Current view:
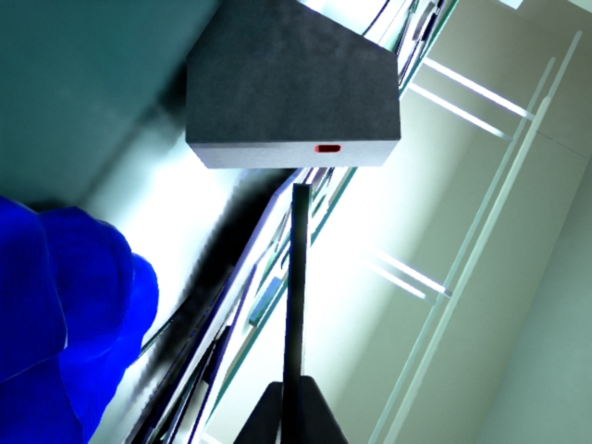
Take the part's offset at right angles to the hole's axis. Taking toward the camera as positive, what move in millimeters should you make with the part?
-4.3 mm

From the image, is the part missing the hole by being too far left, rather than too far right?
Yes

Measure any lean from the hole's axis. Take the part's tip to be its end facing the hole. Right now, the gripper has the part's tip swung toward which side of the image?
Right
